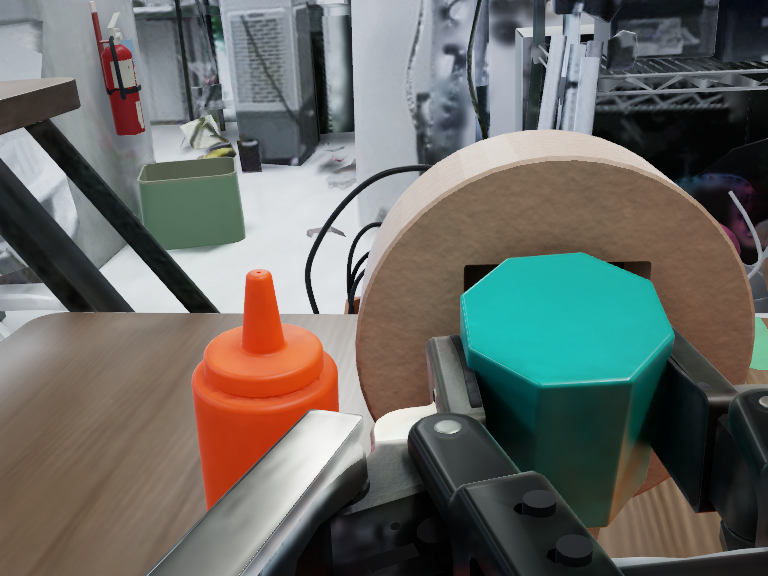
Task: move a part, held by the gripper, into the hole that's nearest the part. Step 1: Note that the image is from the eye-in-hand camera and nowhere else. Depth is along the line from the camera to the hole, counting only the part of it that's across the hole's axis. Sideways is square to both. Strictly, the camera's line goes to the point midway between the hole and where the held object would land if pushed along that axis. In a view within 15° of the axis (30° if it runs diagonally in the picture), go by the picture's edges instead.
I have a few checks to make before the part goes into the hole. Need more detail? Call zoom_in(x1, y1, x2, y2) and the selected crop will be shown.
zoom_in(300, 116, 760, 576)
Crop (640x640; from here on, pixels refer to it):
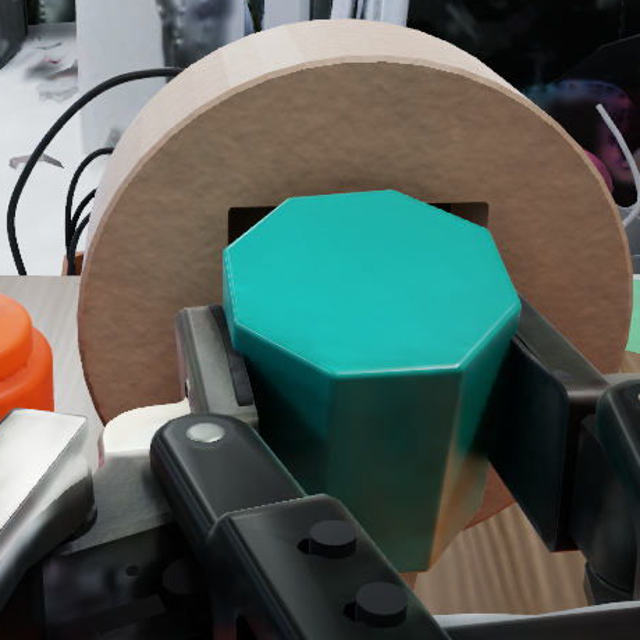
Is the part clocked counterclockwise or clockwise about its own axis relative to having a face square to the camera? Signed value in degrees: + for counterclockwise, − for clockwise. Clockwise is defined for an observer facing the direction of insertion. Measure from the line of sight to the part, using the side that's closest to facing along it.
-16.1
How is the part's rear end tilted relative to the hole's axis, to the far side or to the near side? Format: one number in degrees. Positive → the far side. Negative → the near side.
+16.6
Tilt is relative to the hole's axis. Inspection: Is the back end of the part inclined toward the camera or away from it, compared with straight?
The back end is inclined 16.6° away from the camera.
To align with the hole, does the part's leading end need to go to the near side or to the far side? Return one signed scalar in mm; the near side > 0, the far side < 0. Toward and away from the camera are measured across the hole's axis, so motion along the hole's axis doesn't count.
-12.1
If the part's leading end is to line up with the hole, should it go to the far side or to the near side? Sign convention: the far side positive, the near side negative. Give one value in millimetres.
+12.1
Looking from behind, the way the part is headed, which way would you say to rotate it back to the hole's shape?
Clockwise.
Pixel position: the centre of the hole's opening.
(352, 329)
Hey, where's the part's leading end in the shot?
(332, 295)
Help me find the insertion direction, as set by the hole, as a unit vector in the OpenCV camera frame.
[0.03, -0.36, 0.93]
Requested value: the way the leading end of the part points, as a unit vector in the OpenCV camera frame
[-0.05, -0.60, 0.80]
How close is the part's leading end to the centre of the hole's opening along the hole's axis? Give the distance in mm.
10.7 mm
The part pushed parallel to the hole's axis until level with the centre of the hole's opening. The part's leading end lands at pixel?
(323, 269)
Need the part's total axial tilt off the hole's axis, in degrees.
16.7
